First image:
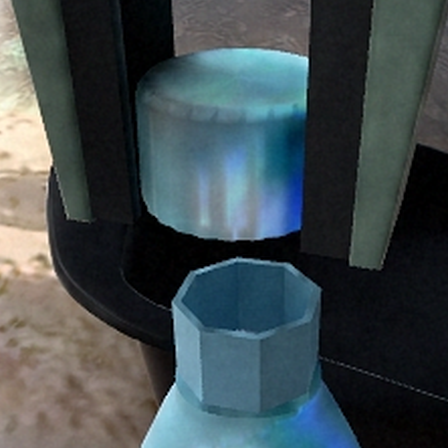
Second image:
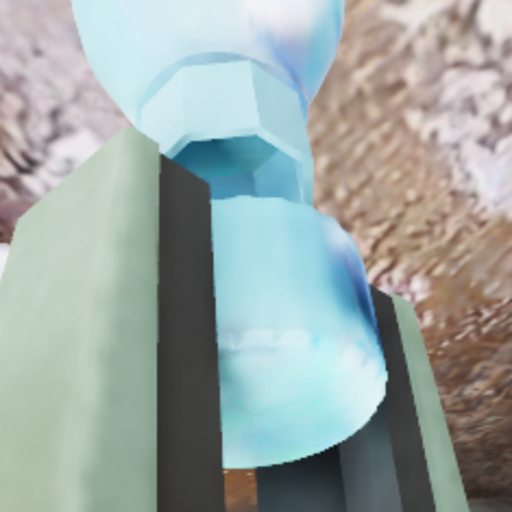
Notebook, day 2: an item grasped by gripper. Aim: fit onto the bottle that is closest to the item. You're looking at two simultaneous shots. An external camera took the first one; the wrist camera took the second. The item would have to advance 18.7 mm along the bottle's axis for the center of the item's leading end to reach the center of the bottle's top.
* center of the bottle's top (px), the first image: (247,295)
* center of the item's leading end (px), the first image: (237,193)
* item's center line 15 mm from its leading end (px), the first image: (238,106)
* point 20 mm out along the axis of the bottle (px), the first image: (246,192)
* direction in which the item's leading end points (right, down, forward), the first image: [0.02, 0.82, 0.57]
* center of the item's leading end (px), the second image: (238,280)
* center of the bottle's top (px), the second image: (229,194)
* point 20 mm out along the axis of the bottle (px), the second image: (240,302)
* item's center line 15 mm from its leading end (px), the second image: (248,381)
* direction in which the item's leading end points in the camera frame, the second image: [-0.06, -0.64, 0.77]
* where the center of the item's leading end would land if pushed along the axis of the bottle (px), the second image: (227,181)
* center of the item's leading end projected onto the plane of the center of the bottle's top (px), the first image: (239,287)
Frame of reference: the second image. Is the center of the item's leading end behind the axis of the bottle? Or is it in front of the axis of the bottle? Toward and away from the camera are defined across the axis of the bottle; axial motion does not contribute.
in front
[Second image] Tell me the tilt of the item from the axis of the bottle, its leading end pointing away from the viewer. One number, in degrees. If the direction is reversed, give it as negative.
-1
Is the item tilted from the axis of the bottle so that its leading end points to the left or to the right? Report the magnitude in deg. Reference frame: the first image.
left, 1°
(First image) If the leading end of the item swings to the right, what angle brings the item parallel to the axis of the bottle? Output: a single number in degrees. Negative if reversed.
1
